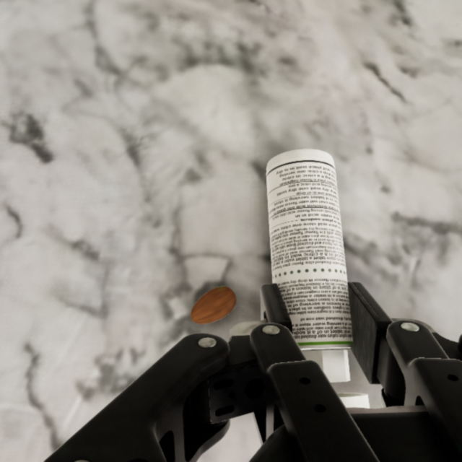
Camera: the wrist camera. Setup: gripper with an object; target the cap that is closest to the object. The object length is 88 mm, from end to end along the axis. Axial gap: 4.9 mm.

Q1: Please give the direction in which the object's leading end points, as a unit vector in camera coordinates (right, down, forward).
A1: [0.03, 0.96, -0.29]
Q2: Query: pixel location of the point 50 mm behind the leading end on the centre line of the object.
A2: (307, 249)
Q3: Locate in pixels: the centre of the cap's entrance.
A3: (326, 395)
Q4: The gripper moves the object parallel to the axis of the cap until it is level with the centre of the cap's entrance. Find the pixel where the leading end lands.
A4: (319, 395)
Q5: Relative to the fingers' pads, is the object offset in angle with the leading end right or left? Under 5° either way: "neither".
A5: neither
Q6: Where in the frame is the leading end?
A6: (317, 381)
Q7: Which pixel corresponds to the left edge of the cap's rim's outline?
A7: (291, 396)
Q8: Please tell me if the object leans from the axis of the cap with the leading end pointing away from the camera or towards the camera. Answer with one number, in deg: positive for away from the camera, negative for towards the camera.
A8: 1
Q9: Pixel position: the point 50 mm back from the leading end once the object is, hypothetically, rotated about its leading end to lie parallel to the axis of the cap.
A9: (305, 250)
